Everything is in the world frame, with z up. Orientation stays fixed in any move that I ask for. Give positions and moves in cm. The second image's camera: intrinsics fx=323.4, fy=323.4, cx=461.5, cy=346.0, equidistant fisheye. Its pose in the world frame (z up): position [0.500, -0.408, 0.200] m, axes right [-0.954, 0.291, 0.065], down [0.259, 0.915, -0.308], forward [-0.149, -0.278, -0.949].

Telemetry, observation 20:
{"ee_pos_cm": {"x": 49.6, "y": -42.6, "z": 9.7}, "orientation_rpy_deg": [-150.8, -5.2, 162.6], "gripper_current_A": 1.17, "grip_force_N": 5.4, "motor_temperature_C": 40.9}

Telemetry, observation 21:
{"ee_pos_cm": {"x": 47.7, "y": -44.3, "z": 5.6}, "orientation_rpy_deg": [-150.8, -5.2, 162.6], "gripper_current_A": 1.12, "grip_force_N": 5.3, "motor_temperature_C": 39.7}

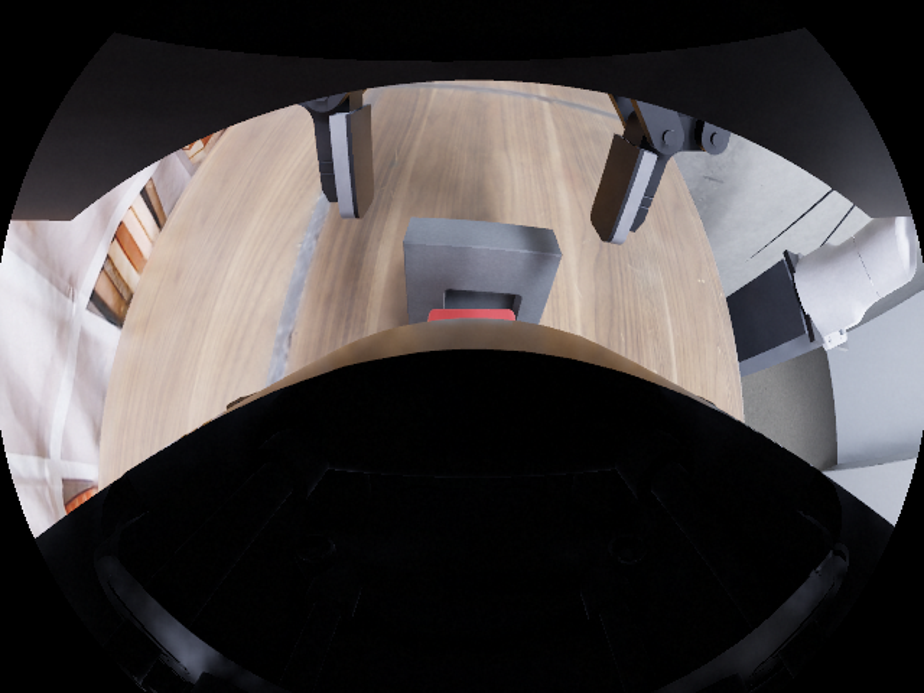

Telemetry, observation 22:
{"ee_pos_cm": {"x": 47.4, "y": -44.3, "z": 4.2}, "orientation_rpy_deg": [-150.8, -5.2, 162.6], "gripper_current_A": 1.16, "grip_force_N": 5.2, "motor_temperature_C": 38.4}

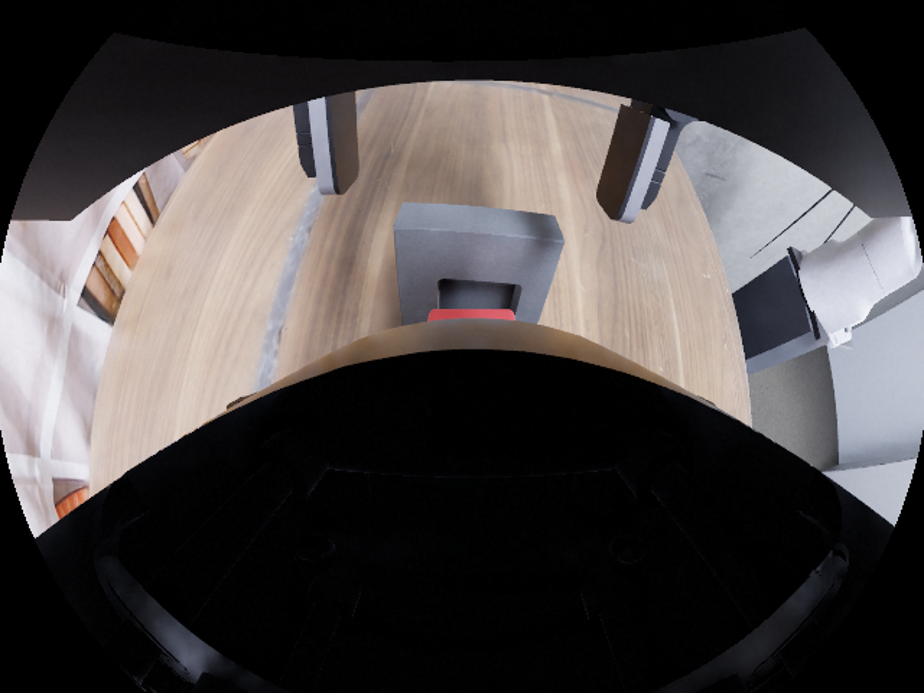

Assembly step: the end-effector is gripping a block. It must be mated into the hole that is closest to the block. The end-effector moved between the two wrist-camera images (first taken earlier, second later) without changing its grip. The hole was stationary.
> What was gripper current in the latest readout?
1.16 A

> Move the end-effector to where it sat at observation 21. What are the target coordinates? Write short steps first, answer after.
Now at {"x": 47.4, "y": -44.3, "z": 4.2}
Move by {"x": 0.3, "y": 0.0, "z": 1.4}
x: 47.4 + 0.3 = 47.7
y: -44.3 + 0.0 = -44.3
z: 4.2 + 1.4 = 5.6
Final answer: {"x": 47.7, "y": -44.3, "z": 5.6}

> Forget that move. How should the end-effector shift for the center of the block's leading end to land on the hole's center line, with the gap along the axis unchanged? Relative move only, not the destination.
{"x": -0.3, "y": 0.1, "z": 0.0}
